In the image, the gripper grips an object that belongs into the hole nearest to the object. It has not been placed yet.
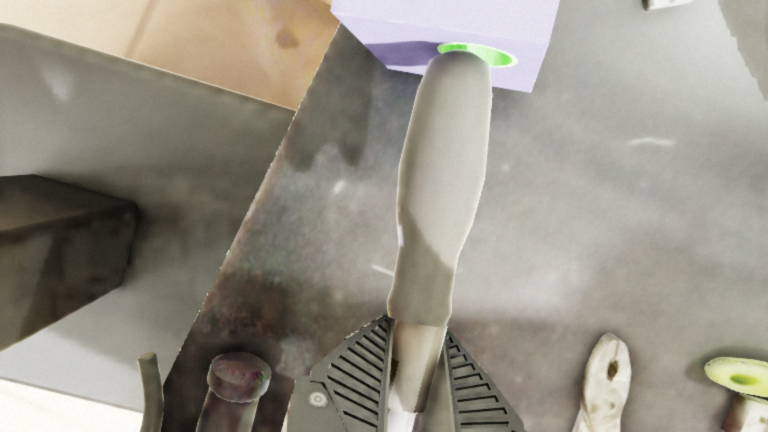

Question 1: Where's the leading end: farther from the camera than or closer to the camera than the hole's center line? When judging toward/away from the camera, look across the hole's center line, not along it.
Closer

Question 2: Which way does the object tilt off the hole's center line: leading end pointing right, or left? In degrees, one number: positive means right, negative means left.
-1

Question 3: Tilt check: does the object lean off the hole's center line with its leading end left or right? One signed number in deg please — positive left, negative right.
+1

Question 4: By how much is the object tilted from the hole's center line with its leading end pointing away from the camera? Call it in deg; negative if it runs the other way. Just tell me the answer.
+13

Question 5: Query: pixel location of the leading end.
x=462, y=57

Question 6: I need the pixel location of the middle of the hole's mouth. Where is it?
x=476, y=55

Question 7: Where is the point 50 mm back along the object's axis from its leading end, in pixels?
x=437, y=177

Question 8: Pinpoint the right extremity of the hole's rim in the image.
x=512, y=62

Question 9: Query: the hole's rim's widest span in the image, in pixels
71 px

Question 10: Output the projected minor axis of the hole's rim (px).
18 px

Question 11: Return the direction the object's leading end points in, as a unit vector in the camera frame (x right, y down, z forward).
[0.21, -0.97, 0.10]

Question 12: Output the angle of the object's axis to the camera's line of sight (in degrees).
64 deg

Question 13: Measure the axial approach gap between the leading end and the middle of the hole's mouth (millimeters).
2.2 mm

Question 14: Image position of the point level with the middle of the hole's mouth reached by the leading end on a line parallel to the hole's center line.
x=463, y=51
